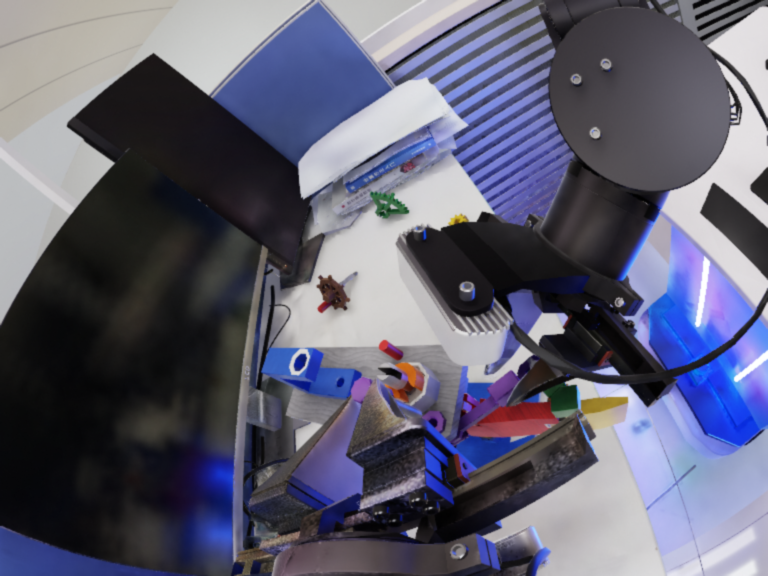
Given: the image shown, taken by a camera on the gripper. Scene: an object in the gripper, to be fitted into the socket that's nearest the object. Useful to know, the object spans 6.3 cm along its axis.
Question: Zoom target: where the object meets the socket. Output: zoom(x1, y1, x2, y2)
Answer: zoom(360, 350, 460, 450)
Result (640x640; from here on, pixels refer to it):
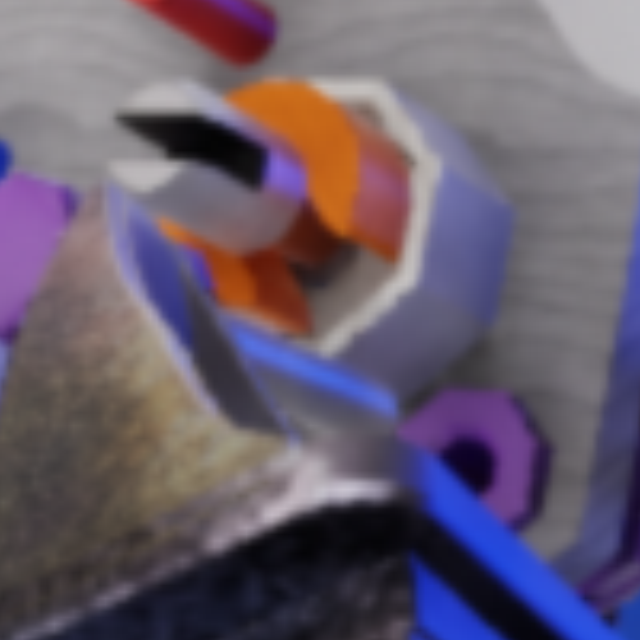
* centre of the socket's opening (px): (459, 467)
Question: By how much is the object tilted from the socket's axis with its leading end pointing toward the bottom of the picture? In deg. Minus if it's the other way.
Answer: -1
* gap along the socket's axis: 15.9 mm
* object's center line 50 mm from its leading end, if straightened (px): (90, 284)
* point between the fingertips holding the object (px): (61, 255)
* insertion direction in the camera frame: [0.58, 0.50, 0.64]
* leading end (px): (382, 418)
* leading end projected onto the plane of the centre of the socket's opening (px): (455, 450)
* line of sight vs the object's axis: 32°
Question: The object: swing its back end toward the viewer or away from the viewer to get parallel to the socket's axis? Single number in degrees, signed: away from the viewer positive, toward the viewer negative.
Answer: 1
